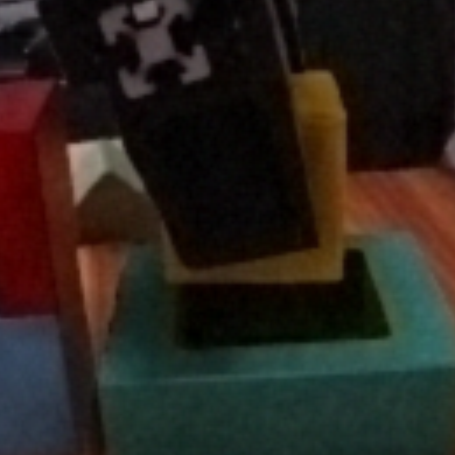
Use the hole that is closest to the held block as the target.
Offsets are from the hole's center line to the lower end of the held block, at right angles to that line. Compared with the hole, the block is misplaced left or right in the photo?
Left

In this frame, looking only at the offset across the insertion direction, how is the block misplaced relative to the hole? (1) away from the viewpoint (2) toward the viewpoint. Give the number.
1

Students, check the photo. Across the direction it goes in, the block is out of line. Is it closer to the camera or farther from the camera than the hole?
Farther

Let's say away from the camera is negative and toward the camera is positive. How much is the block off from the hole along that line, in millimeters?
-12.3 mm
